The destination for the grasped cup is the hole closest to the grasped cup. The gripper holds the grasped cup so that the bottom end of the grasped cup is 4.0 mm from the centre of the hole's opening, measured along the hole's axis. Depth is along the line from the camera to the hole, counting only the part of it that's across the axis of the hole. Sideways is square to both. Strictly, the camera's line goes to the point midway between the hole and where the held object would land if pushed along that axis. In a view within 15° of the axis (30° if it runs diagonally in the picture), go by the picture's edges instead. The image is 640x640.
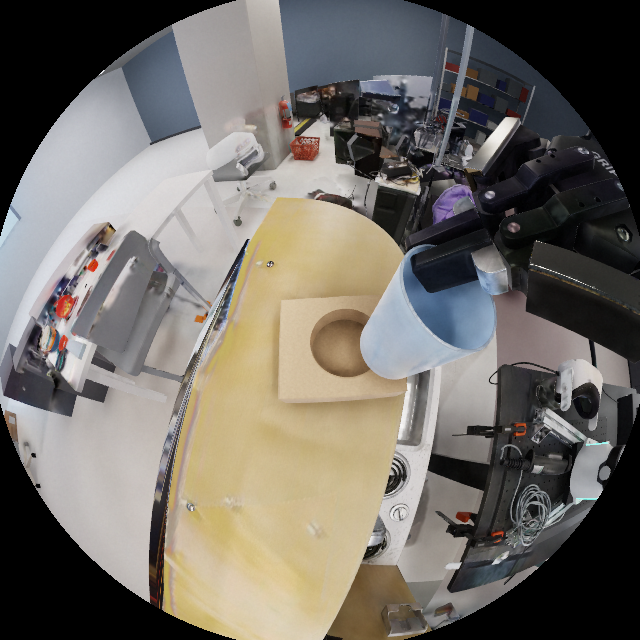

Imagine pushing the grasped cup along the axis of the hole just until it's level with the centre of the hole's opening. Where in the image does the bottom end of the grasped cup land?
(389, 348)
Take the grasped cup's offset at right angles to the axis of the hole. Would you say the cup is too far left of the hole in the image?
No
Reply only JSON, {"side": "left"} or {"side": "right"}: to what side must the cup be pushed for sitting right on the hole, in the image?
{"side": "left"}
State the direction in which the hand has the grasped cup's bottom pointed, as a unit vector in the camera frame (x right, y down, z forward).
[-0.12, 0.42, 0.90]
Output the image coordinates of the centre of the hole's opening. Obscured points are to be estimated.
(346, 341)
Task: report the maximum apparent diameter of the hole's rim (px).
73
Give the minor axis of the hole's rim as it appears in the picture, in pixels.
68
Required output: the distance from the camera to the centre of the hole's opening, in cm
14.4 cm
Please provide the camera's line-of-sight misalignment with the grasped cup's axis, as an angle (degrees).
30.6
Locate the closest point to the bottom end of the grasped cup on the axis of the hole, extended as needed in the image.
(347, 338)
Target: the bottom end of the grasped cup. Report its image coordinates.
(391, 346)
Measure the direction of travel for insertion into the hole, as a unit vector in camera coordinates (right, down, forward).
[0.05, 0.44, 0.90]
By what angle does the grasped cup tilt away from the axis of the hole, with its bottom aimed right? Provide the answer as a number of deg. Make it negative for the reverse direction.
-9.1
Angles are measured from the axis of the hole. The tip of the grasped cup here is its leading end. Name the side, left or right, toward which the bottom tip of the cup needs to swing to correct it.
right
